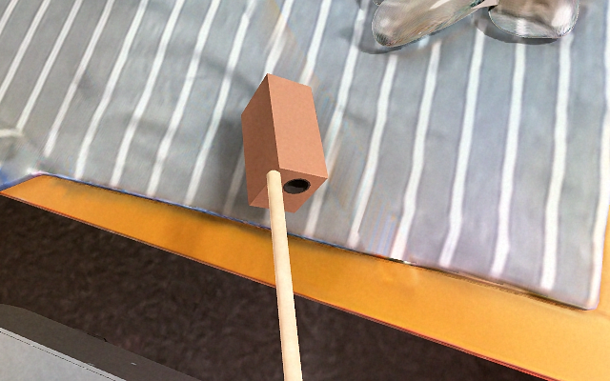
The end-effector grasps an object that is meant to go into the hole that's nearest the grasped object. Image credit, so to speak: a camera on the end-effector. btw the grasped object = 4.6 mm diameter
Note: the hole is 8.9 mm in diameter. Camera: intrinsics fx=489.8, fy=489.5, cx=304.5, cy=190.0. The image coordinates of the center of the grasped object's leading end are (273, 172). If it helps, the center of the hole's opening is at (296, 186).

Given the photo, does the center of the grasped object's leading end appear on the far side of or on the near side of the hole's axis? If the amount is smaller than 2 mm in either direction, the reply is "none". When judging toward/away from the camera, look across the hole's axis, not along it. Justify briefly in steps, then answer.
Leading end at (273, 172), hole at (296, 186)
Gap along the axis ≈ 5.8 mm
Pushed straight in, it lands at (271, 158)
Its miss has a component of 31.0 px to the near side
Scale that way ≈ 1.6 px/mm
Offset = 31.0 / 1.6 = 19.4 mm
Answer: Near side

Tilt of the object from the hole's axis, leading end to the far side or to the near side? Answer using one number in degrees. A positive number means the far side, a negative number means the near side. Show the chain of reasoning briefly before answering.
Leading end at (273, 172)
50 mm back along its center line: (287, 318)
If it were straight, that would be at (290, 318)
The difference has a component of 0.7 px to the near side
At about 1.17 px/mm, that's 0.7 / 1.17 = 0.6 mm
Its rear end leans asin(0.6 / 50) = 1° that way, so its leading end points to the far side
Answer: 1

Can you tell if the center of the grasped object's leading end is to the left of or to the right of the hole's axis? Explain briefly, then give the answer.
Leading end at (273, 172), hole at (296, 186)
Gap along the axis ≈ 5.8 mm
Pushed straight in, it lands at (271, 158)
Its miss has a component of 21.2 px left
Scale that way ≈ 2.81 px/mm
Offset = 21.2 / 2.81 = 7.5 mm
Answer: Left

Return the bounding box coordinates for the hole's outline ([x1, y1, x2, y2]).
[285, 179, 308, 193]

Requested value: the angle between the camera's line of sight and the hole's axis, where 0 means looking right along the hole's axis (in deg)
57

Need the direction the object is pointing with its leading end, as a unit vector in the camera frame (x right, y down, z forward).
[-0.11, -0.83, 0.55]
